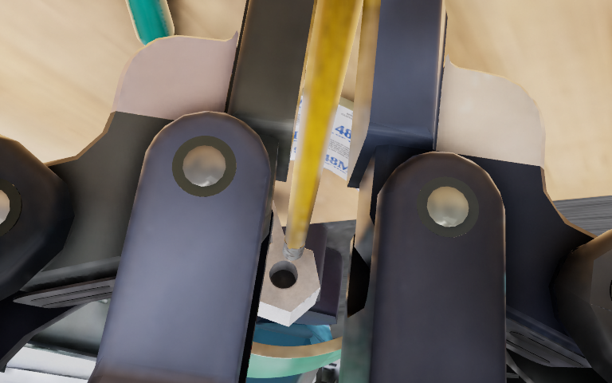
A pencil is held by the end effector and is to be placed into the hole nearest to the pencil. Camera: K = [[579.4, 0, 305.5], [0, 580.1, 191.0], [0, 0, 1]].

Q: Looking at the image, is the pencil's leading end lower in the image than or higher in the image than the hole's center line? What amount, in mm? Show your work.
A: Leading end at [292, 250], hole at [283, 274]
Gap along the axis ≈ 31.8 mm
Pushed straight in, it lands at [290, 271]
Its miss has a component of 2.9 px up in the image
Scale that way ≈ 2.28 px/mm
Offset = 2.9 / 2.28 = 1.3 mm
Final answer: Higher, 1.3 mm
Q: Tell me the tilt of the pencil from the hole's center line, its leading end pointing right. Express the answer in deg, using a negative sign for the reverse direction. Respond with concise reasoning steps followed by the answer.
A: Leading end at [292, 250]
50 mm back along its center line: [301, 202]
If it were straight, that would be at [298, 203]
The difference has a component of 2.8 px right
At about 3.34 px/mm, that's 2.8 / 3.34 = 0.8 mm
Its tail end leans asin(0.8 / 50) = 1° that way, so its leading end points left
Final answer: -1
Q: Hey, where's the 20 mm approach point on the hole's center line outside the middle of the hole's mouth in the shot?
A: [284, 262]
